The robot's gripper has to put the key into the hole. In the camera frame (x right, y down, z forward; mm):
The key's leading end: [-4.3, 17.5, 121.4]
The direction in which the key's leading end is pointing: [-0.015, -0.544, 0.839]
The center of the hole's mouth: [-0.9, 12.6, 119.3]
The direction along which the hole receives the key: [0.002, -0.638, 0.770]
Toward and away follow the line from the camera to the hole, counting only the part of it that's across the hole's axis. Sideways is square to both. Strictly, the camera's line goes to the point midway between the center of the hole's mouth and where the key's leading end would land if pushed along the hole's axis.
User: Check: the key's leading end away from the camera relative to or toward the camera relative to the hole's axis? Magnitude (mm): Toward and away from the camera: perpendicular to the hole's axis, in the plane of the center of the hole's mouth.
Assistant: 5.3 mm away

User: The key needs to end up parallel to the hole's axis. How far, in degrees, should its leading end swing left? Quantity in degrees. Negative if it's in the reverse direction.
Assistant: -1

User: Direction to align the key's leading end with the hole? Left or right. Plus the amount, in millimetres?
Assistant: 3.2 mm right

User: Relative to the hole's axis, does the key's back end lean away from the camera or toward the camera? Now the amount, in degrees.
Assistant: 7° toward
